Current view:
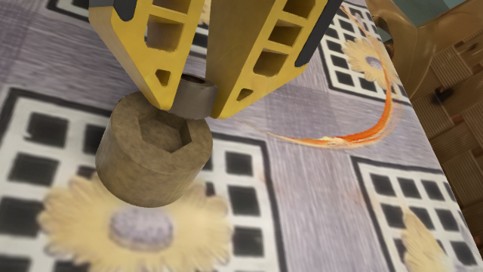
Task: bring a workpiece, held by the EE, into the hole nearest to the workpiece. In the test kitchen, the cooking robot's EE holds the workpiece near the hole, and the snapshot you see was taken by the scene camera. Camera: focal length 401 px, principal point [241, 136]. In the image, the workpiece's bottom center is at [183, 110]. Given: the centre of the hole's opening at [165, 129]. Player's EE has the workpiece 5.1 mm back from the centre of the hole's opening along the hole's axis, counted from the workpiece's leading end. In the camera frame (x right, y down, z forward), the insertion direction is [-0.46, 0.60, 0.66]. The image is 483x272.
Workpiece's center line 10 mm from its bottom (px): [189, 85]
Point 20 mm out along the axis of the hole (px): [184, 93]
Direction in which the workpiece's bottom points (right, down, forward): [-0.29, 0.91, 0.31]
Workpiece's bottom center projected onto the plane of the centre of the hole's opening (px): [178, 118]
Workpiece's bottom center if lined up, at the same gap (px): [169, 120]
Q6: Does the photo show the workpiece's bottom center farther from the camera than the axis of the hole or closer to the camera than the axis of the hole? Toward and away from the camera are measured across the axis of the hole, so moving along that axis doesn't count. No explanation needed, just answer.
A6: Farther
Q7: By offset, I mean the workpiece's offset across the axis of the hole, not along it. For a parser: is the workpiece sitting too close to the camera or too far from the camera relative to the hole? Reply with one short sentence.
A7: It is too far from the camera.
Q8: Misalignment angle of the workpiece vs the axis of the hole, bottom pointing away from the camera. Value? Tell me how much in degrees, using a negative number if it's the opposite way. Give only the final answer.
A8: -25
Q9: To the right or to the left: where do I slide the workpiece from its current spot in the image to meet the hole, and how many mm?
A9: To the left, 2.6 mm
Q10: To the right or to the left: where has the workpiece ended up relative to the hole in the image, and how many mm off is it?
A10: To the right, 2.6 mm
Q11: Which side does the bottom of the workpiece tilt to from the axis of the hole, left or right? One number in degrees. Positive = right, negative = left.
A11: 14
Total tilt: 29 degrees
